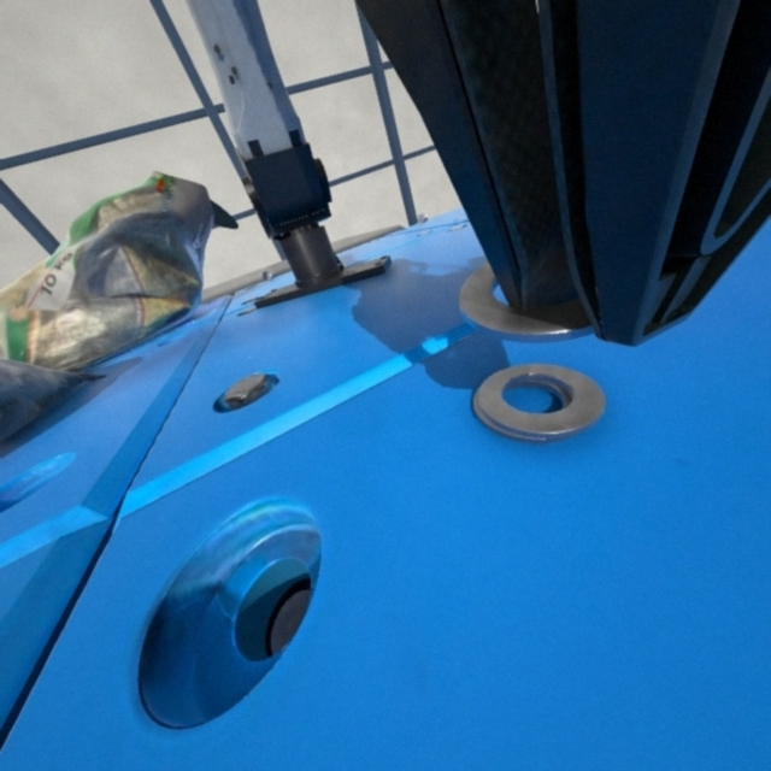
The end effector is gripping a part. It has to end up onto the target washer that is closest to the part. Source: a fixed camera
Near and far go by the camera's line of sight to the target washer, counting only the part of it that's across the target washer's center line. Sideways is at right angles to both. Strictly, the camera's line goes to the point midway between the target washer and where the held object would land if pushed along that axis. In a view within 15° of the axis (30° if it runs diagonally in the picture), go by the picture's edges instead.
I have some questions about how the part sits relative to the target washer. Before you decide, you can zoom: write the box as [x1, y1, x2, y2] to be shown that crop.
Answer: [390, 220, 770, 600]
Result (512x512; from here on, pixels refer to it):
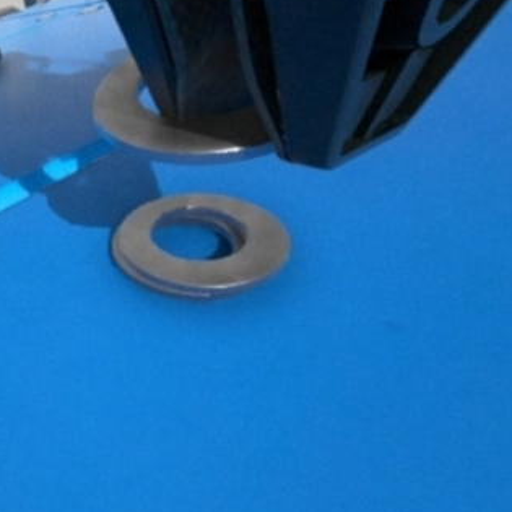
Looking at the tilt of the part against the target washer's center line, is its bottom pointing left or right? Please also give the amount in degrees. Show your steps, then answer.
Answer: Bottom at [203, 94]
10 mm back along its center line: [209, 22]
If it were straight, that would be at [207, 16]
The difference has a component of 2.4 px right
At about 9.7 px/mm, that's 2.4 / 9.7 = 0.2 mm
Its tail end leans asin(0.2 / 10) = 1° that way, so its bottom points left
Answer: Left, 1°
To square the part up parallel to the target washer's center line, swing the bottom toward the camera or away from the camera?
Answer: Toward
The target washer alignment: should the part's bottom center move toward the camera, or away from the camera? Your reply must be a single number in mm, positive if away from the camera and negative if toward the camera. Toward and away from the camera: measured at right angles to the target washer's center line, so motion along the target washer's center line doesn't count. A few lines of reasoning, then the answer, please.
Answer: Bottom at [203, 94], target washer at [195, 230]
Gap along the axis ≈ 30.7 mm
Pushed straight on, it lands at [195, 255]
Its miss has a component of 24.5 px toward the camera
Scale that way ≈ 3.25 px/mm
Offset = 24.5 / 3.25 = 7.5 mm
Answer: 7.5
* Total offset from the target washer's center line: 7.5 mm
